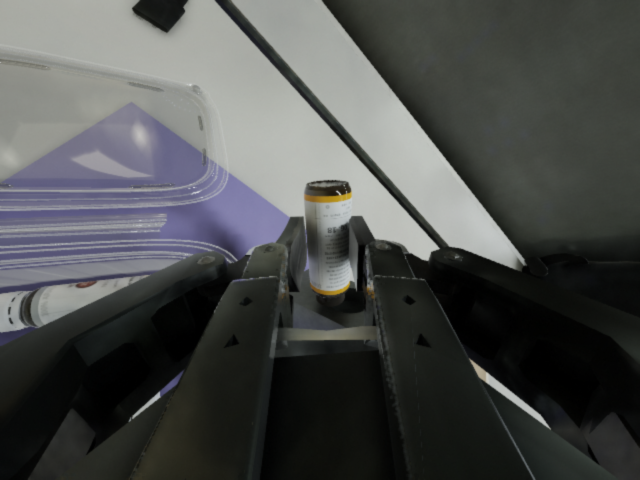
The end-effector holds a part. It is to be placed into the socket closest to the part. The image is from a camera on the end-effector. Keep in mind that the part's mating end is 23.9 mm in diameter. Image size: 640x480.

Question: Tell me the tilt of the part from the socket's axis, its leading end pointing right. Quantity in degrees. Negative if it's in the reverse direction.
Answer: 0

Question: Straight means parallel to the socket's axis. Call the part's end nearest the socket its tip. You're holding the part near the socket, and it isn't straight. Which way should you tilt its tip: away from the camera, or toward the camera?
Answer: toward

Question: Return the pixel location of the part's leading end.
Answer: [330, 296]

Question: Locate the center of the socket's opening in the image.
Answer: [349, 299]

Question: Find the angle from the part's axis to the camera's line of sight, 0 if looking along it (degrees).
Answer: 51°

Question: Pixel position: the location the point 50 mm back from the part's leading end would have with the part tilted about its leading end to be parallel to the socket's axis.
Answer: [327, 219]

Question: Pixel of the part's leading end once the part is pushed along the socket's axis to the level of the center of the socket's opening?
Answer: [330, 300]
